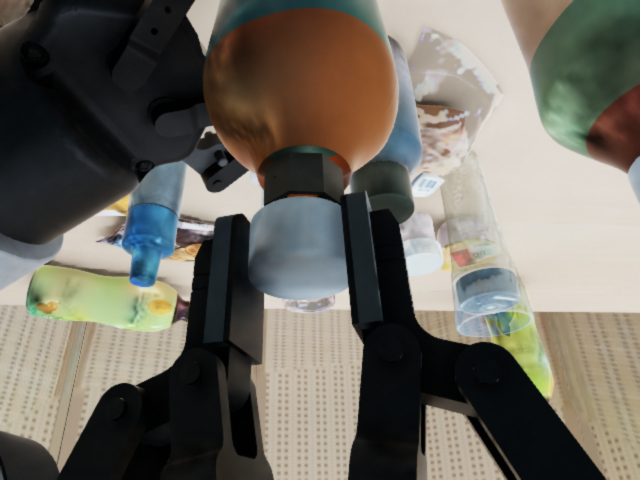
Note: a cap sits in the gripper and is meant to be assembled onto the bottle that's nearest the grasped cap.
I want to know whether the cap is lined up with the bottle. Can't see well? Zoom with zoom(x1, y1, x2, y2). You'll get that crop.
zoom(220, 160, 390, 330)
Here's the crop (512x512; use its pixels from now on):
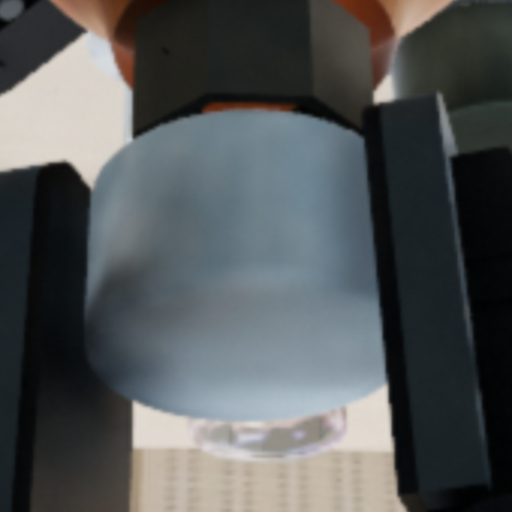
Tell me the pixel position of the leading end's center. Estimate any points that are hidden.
(247, 197)
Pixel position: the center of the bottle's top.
(252, 166)
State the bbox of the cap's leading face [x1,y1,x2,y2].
[91, 104, 402, 274]
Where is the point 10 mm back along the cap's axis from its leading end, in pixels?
(249, 288)
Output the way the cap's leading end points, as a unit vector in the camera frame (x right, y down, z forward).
[-0.04, -0.85, 0.52]
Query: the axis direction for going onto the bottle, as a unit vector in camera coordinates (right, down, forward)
[-0.04, -0.86, 0.51]
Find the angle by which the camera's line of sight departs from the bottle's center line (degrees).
56
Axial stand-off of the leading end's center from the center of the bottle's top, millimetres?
1.9 mm
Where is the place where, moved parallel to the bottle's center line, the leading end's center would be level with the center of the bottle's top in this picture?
(247, 180)
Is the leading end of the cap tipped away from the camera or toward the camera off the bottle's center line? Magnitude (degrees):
0 degrees
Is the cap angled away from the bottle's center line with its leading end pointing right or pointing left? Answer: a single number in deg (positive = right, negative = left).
0
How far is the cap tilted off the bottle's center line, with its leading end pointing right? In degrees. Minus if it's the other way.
0
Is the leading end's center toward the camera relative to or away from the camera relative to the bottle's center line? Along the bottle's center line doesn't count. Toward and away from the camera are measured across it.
away
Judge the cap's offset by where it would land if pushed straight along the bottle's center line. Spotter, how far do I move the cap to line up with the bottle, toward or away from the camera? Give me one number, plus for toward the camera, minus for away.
+2.3 mm
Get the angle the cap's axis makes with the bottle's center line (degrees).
0
